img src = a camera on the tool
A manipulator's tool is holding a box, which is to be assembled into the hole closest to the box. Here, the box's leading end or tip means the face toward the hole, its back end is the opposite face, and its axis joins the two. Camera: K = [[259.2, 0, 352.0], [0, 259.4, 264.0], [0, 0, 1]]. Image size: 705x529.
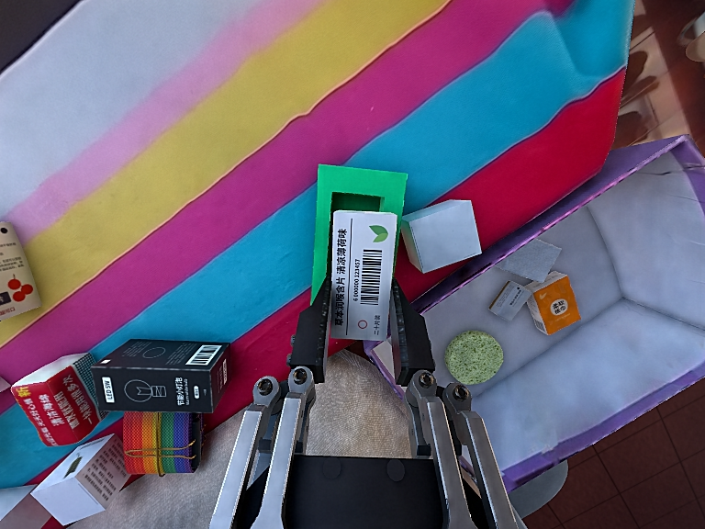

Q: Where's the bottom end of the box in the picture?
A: (361, 268)

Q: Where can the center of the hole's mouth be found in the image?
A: (353, 251)

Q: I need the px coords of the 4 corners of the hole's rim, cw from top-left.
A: (331, 191), (385, 196), (372, 303), (323, 301)

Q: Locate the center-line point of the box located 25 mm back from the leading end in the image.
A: (361, 280)

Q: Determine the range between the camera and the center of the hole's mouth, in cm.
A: 17.5 cm

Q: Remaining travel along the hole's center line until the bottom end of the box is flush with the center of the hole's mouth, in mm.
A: Unclear when looking along the axis: probably 2 to 20 mm. A side view would help.

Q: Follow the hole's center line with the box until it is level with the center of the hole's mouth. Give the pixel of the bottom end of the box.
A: (360, 265)

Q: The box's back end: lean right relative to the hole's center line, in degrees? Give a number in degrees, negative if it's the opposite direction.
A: -5

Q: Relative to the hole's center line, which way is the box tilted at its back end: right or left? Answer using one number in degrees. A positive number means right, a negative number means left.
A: -5

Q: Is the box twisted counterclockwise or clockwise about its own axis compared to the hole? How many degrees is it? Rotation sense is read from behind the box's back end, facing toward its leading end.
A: counterclockwise, 3°

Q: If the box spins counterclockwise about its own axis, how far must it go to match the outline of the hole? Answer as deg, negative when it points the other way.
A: -3

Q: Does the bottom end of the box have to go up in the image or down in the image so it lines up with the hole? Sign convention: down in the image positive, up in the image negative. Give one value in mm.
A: -10
